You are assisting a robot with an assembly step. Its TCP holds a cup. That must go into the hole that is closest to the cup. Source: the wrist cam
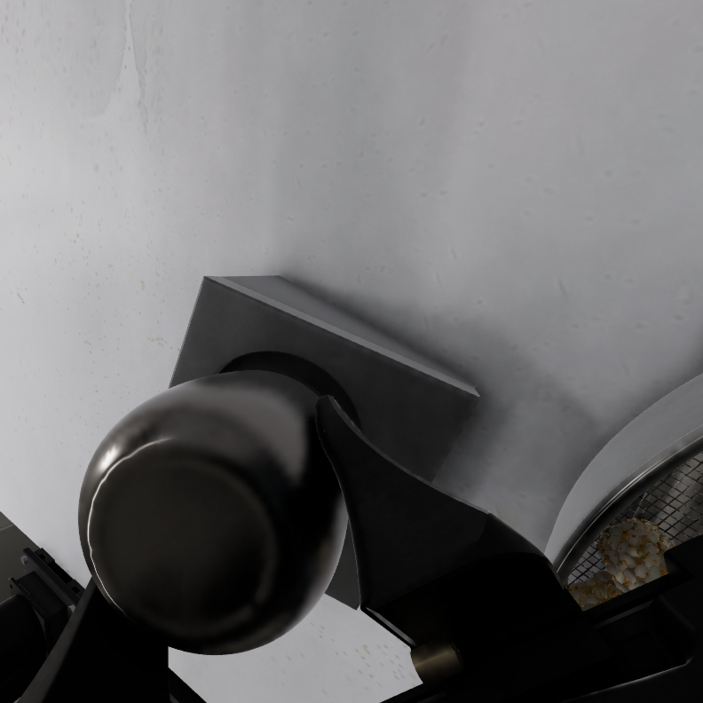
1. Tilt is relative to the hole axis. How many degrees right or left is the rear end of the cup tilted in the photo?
4° right.
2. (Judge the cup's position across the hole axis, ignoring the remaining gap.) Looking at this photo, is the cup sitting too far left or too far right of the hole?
It's sitting too far left.
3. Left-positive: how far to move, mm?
-3 mm
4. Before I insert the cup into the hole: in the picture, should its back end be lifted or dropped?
Dropped
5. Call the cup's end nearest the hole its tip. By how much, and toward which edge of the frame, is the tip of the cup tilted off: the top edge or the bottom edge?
5° toward the bottom edge
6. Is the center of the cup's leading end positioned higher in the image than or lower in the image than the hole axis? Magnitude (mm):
lower, 4 mm
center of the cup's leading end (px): [260, 454]
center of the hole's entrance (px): [272, 439]
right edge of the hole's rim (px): [363, 448]
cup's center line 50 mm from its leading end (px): [218, 507]
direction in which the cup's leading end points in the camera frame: [0.19, -0.15, 0.97]
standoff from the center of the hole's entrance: 6 mm
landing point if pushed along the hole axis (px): [264, 448]
